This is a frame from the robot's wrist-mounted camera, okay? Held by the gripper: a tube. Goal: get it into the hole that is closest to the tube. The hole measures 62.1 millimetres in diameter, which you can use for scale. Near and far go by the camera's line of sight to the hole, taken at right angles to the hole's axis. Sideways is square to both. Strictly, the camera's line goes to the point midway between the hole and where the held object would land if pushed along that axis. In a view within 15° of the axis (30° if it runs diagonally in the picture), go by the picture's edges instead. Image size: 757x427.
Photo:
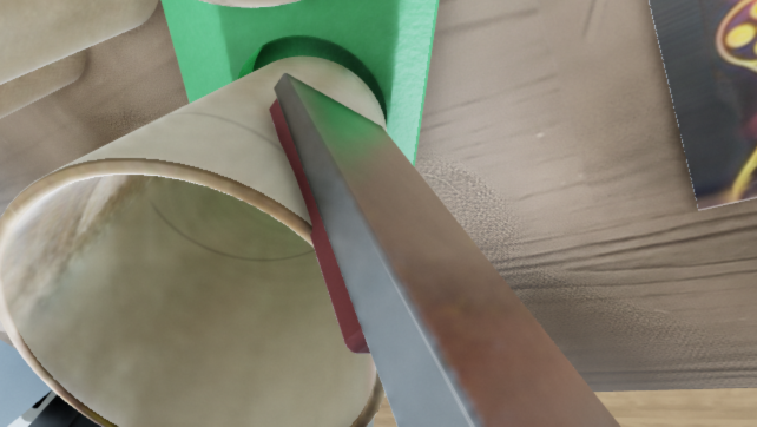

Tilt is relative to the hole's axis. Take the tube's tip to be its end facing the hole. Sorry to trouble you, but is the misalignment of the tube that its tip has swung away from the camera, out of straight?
Yes

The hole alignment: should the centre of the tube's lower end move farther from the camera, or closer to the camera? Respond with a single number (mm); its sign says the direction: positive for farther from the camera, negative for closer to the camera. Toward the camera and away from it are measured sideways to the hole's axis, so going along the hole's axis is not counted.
-3.8

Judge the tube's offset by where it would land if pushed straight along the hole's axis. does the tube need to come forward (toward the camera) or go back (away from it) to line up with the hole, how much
forward, 3.8 mm

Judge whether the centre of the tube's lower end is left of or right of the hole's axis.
right

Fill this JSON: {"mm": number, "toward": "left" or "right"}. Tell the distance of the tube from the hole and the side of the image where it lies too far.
{"mm": 3.9, "toward": "right"}

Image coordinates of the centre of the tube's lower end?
(306, 138)

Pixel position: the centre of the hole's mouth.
(308, 115)

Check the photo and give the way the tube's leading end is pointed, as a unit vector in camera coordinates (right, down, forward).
[0.14, -0.41, 0.90]

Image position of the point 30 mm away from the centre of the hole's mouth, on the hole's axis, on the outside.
(282, 157)

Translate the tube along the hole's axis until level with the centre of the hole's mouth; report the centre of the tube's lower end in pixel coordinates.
(312, 127)

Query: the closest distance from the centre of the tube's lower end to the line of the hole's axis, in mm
5.4 mm
